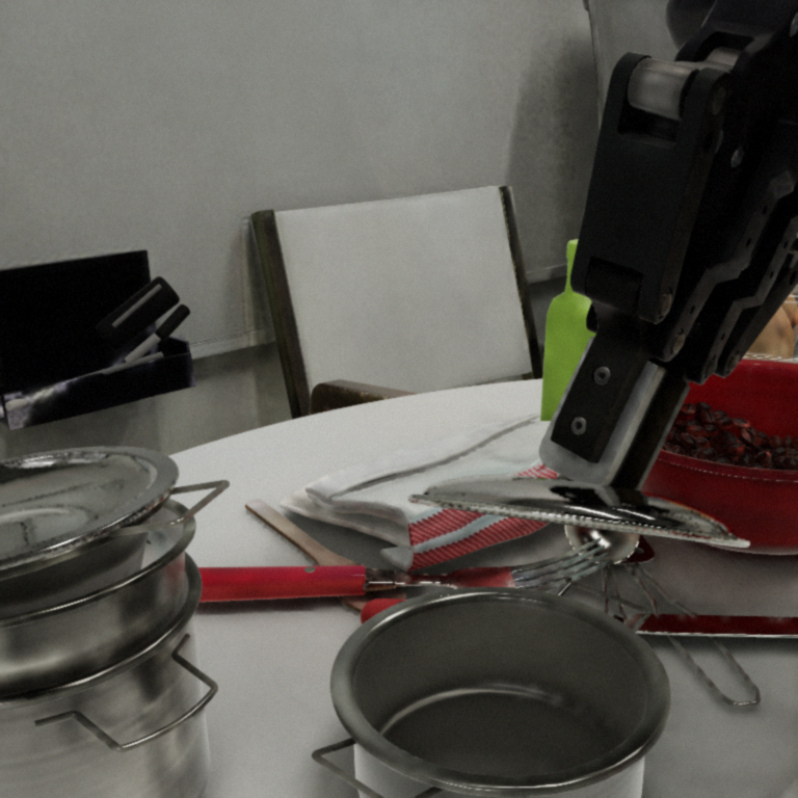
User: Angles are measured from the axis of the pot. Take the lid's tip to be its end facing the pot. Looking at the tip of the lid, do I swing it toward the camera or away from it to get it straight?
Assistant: Away

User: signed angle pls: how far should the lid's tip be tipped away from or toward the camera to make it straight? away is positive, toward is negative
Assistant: +26.5°

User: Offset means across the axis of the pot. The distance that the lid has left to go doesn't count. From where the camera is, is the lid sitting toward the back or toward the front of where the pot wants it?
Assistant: back

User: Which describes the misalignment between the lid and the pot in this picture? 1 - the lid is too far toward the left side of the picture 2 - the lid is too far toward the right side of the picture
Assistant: 2

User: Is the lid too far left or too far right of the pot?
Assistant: right

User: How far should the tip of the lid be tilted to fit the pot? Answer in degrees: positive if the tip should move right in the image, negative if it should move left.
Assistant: +5.2°
